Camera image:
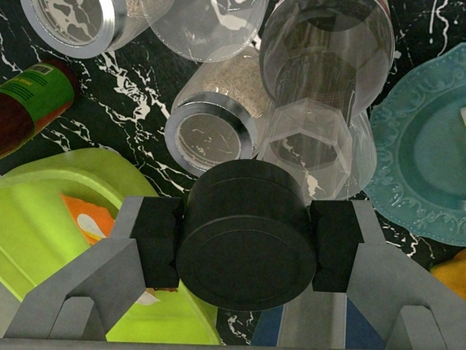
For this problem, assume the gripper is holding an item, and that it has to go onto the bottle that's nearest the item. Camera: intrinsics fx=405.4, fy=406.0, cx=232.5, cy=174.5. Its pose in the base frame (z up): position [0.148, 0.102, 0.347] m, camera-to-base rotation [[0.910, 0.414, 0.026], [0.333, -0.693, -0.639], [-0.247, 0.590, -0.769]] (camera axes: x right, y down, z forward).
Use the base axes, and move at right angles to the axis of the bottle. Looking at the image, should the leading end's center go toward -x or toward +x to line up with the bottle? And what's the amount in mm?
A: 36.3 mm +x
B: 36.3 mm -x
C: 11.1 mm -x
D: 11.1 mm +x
D
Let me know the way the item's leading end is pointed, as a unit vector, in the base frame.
[-0.18, -0.11, -0.98]
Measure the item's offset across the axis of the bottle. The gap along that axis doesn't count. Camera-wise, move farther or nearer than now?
Nearer
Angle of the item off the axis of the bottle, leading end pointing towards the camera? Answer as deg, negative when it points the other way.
-4.2
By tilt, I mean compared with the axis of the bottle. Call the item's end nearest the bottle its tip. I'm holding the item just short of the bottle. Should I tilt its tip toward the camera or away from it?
Toward the camera.
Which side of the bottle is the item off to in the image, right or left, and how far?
Left, 12.4 mm
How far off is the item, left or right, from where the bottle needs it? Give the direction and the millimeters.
12.4 mm left
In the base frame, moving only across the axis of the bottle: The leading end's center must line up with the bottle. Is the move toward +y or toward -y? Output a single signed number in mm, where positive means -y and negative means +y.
-7.6
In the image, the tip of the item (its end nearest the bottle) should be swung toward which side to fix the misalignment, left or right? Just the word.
right
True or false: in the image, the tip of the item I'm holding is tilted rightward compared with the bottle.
False
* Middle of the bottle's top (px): (300, 170)
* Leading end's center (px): (246, 207)
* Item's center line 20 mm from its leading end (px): (245, 259)
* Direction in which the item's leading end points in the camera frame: [0.04, -0.57, 0.82]
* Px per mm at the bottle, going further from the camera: 2.7
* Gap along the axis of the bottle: 16.7 mm
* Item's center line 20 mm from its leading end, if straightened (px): (228, 260)
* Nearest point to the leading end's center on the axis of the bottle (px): (293, 205)
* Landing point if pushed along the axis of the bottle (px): (258, 172)
